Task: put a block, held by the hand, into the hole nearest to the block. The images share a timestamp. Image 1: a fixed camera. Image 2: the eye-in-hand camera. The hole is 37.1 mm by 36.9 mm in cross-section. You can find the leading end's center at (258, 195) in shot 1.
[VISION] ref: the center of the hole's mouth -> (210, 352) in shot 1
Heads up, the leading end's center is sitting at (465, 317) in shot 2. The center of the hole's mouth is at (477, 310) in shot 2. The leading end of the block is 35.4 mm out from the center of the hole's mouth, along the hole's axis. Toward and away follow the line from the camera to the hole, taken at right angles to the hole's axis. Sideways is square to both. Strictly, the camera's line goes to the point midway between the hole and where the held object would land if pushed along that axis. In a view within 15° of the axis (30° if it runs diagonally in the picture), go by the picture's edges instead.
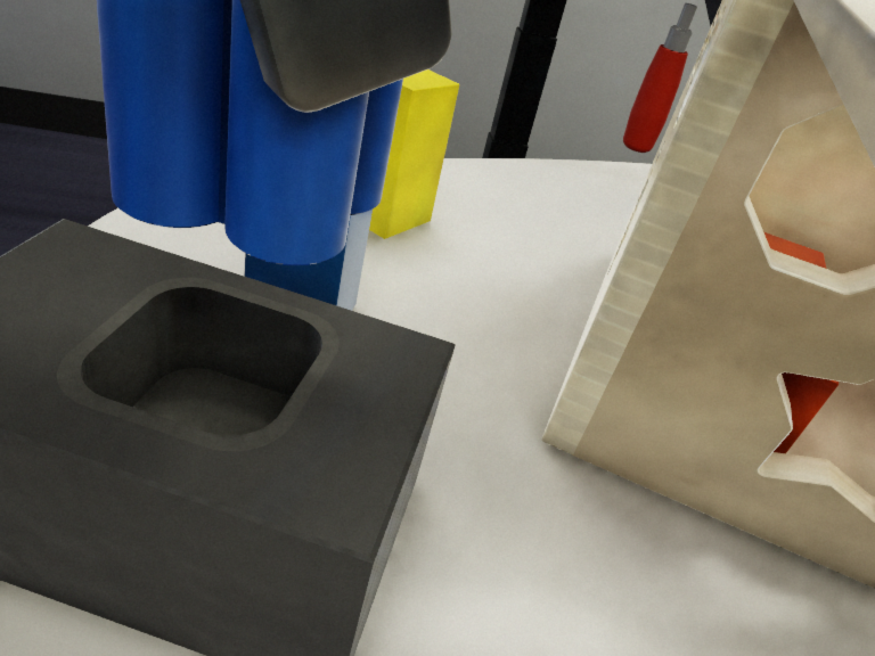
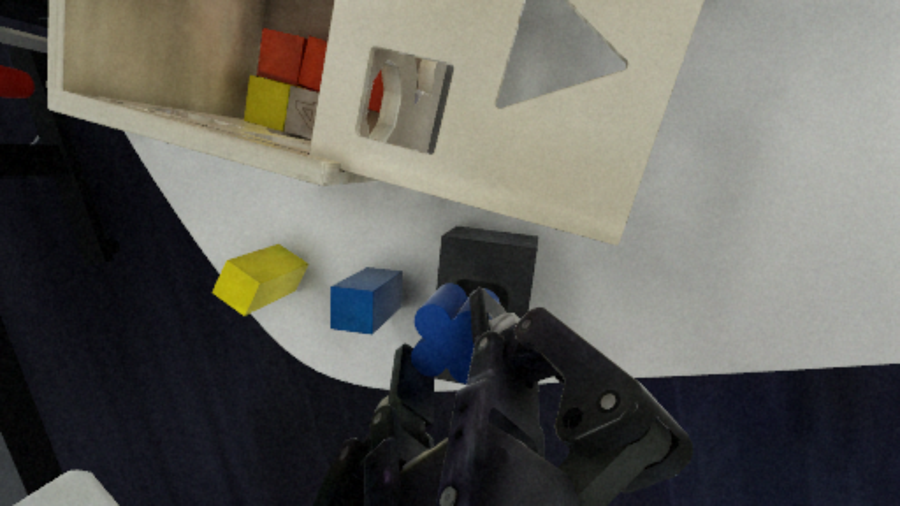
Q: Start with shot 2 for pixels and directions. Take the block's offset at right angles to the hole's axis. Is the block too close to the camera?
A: Yes.

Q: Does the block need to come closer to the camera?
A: No.

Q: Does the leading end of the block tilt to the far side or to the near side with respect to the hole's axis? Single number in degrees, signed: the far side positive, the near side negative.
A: 0

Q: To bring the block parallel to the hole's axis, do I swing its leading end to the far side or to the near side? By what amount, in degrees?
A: 0°

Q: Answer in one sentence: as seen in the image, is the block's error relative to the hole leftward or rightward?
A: Its error is leftward.
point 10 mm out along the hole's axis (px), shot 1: (210, 311)
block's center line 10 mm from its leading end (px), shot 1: (261, 137)
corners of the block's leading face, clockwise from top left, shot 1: (85, 205), (212, 131), (393, 187), (319, 281)
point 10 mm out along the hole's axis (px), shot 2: (474, 315)
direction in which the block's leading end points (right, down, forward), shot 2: [0.22, -0.18, 0.96]
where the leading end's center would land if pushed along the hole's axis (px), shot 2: (475, 298)
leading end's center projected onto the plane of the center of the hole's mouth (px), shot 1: (249, 359)

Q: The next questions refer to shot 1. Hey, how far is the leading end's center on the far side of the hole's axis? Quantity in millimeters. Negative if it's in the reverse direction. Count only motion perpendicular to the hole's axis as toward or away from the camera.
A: -2
